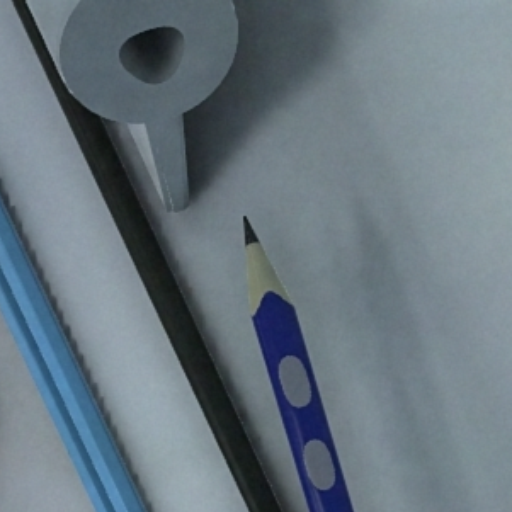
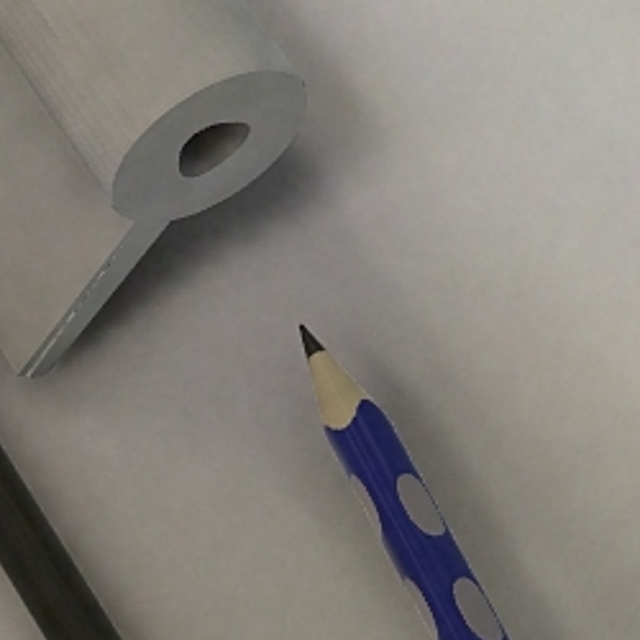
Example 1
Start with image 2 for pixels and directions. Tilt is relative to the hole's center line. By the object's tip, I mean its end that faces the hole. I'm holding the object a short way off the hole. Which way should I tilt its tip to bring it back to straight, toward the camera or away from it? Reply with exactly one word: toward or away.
toward
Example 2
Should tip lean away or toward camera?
toward
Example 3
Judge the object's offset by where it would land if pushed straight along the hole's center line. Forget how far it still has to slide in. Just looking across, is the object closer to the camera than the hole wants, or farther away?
farther away
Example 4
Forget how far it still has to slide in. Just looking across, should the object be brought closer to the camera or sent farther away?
closer
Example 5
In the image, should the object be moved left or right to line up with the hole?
Right
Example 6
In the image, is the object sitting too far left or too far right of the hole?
Left
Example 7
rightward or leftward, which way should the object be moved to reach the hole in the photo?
rightward
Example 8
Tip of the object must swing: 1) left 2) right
1
